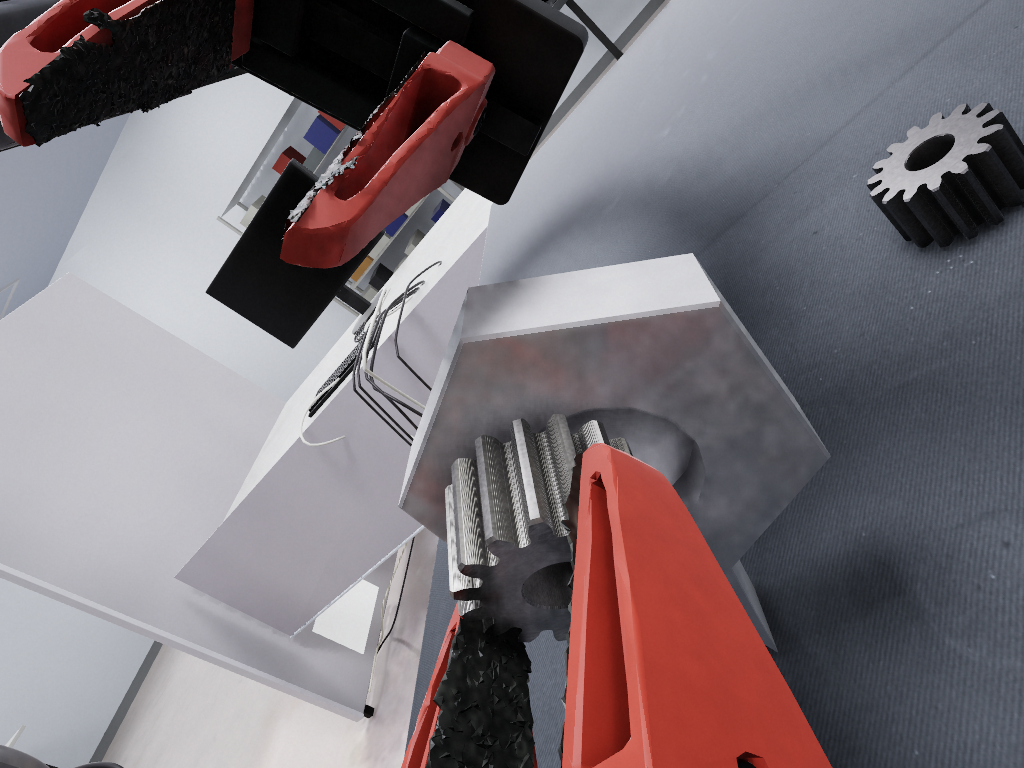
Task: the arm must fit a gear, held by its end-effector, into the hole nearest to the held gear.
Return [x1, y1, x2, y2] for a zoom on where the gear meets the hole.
[280, 230, 790, 740]
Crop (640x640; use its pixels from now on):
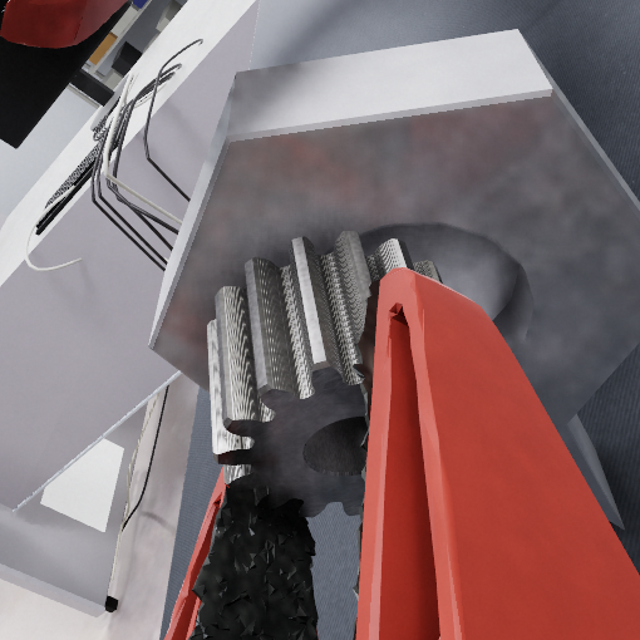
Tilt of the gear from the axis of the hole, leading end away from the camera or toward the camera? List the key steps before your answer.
If it were straight, the gear would be seen about 44° from end-on
It's seen about 50° from end-on
Its tail end leans 50 - 44 = 6° away from the camera, so its leading end points toward the camera
=> Toward
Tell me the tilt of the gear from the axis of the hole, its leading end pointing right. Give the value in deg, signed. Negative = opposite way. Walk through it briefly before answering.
Leading end at (328, 318)
20 mm back along its center line: (348, 415)
If it were straight, that would be at (331, 409)
The difference has a component of 15.6 px right
At about 6.49 px/mm, that's 15.6 / 6.49 = 2.4 mm
Its tail end leans asin(2.4 / 20) = 7° that way, so its leading end points left
=> -7
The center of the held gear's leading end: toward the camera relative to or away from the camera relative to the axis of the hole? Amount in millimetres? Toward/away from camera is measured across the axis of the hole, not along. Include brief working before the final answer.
Leading end at (328, 318), hole at (409, 318)
Gap along the axis ≈ 4.0 mm
Pushed straight in, it lands at (327, 302)
Its miss has a component of 23.8 px toward the camera
Scale that way ≈ 4.07 px/mm
Offset = 23.8 / 4.07 = 5.8 mm
=> Toward, 5.8 mm
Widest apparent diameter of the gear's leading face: 240 px
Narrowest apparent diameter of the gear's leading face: 158 px
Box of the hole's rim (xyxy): [288, 222, 533, 399]
